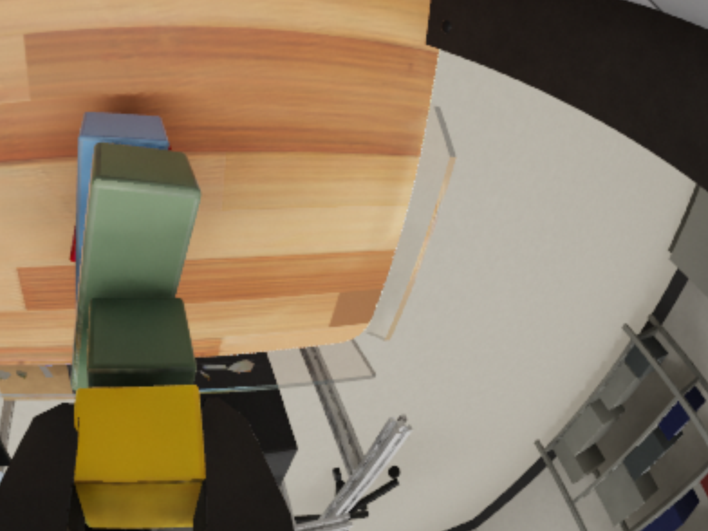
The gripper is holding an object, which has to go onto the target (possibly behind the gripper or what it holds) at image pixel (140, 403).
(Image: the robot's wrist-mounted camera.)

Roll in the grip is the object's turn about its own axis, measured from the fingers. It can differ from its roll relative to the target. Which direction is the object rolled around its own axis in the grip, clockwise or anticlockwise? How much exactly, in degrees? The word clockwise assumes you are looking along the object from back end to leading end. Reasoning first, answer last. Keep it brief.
Across its leading end, its midline runs from (85, 419) to (198, 416)
Square in the fingers, that would run from (85, 417) to (197, 418)
So it's rolled about 4° anticlockwise
So: anticlockwise, 4 deg

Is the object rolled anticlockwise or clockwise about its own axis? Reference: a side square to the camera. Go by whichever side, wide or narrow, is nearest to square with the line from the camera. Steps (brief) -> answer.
Across its leading end, its midline runs from (85, 419) to (198, 416)
Square to the camera, that would run from (84, 416) to (197, 418)
So it's rolled about 5° anticlockwise
So: anticlockwise

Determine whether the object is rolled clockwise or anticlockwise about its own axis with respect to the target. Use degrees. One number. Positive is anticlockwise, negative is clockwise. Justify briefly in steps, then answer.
Across its leading end, its midline runs from (85, 419) to (198, 416)
Matched to the target, that would run from (84, 415) to (197, 419)
So it's rolled about 6° anticlockwise
So: 6

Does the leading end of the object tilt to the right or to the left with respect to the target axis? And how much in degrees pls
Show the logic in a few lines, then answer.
Leading end at (141, 418)
20 mm back along its center line: (139, 485)
If it were straight, that would be at (145, 485)
The difference has a component of 5.7 px to the left
At about 4.23 px/mm, that's 5.7 / 4.23 = 1.3 mm
Its back end leans asin(1.3 / 20) = 4° that way, so its leading end points to the right
So: right, 4 deg

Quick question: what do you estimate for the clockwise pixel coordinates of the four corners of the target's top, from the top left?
(86, 368), (198, 367), (185, 430), (91, 432)

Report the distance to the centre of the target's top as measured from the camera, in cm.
12.5 cm

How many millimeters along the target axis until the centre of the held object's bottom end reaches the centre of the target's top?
6.5 mm

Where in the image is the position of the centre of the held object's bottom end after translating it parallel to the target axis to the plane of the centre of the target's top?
(140, 399)

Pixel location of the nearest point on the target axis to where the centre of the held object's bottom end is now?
(141, 422)

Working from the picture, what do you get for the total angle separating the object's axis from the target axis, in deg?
4 deg
